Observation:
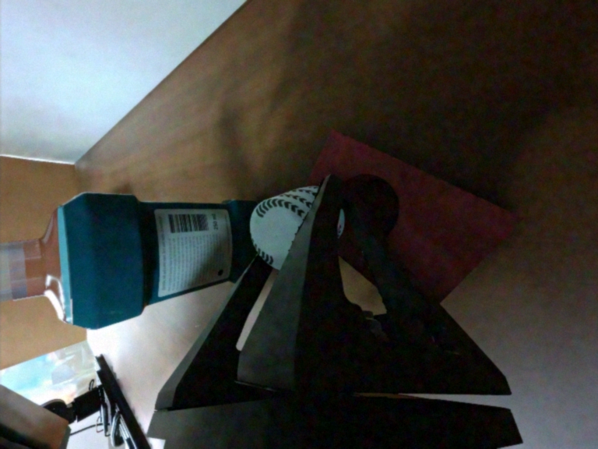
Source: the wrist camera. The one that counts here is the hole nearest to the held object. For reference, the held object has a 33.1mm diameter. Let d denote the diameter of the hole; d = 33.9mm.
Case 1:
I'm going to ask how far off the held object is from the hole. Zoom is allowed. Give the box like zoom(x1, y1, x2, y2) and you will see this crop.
zoom(220, 80, 460, 320)
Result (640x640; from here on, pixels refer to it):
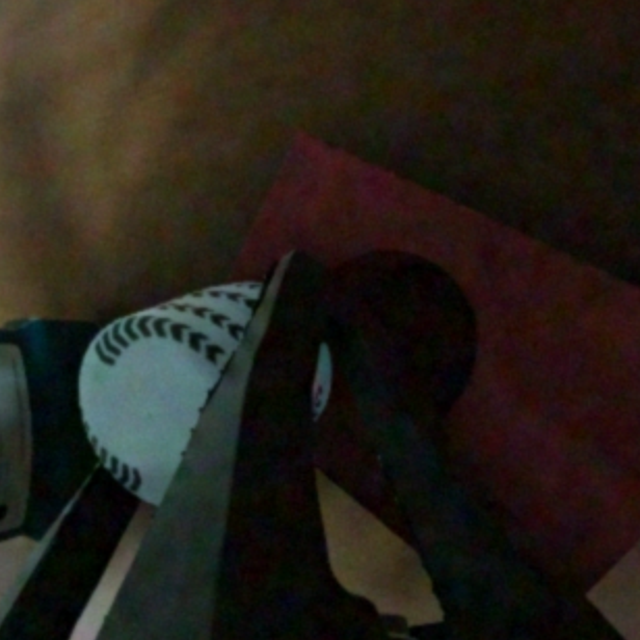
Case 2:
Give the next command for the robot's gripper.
Swing the held object's tail end 13° up in the image and 4° farther from the camera, pivoting on its leading end. Shift the held object 3.1 mm up in the image and 22.2 mm closer to the camera. Then slide it straight in.
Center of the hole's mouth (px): (377, 344)
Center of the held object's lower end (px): (255, 363)
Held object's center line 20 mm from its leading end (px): (199, 392)
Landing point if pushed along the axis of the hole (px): (274, 362)
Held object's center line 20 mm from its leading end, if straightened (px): (190, 366)
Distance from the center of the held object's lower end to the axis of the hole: 22.4 mm
